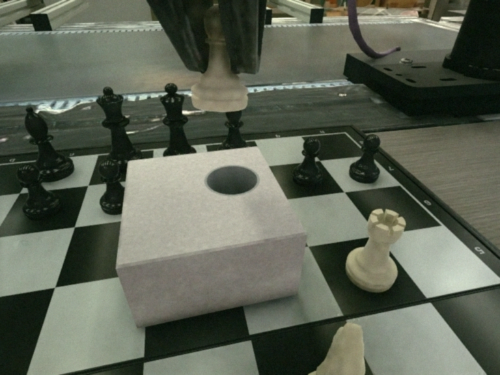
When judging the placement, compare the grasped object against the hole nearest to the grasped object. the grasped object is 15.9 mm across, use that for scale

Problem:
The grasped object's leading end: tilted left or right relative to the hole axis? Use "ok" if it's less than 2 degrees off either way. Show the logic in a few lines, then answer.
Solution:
Leading end at x=219, y=105
20 mm back along its center line: x=219, y=27
If it were straight, that would be at x=216, y=28
The difference has a component of 3.4 px right
At about 3.98 px/mm, that's 3.4 / 3.98 = 0.9 mm
Its top leans asin(0.9 / 20) = 3° that way, so its leading end points left
=> Left
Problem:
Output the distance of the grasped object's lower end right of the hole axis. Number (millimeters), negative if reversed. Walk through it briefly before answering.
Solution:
Leading end at x=219, y=105, hole at x=232, y=179
Gap along the axis ≈ 31.9 mm
Pushed straight in, it lands at x=224, y=195
Its miss has a component of 8.5 px left
Scale that way ≈ 2.82 px/mm
Offset = 8.5 / 2.82 = 3.0 mm
=> -3.0
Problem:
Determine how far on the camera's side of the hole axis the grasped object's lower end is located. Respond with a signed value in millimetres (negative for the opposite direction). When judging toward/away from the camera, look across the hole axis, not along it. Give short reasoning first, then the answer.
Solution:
Leading end at x=219, y=105, hole at x=232, y=179
Gap along the axis ≈ 31.9 mm
Pushed straight in, it lands at x=224, y=195
Its miss has a component of 15.5 px toward the camera
Scale that way ≈ 1.63 px/mm
Offset = 15.5 / 1.63 = 9.5 mm
=> +9.5
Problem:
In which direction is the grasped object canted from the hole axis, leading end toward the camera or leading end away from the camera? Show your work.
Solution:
Leading end at x=219, y=105
20 mm back along its center line: x=219, y=27
If it were straight, that would be at x=216, y=28
The difference has a component of 2.3 px away from the camera
At about 0.69 px/mm, that's 2.3 / 0.69 = 3.3 mm
Its top leans asin(3.3 / 20) = 9° that way, so its leading end points toward the camera
=> Toward
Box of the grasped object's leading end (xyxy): [192, 100, 247, 112]
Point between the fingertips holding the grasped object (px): x=215, y=68
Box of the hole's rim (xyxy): [206, 166, 257, 194]
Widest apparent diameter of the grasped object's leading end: 55 px
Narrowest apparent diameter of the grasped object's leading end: 12 px
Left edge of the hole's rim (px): x=206, y=180
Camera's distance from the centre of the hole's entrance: 11.7 cm
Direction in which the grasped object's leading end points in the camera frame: [-0.04, 0.90, 0.44]
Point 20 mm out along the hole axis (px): x=230, y=129
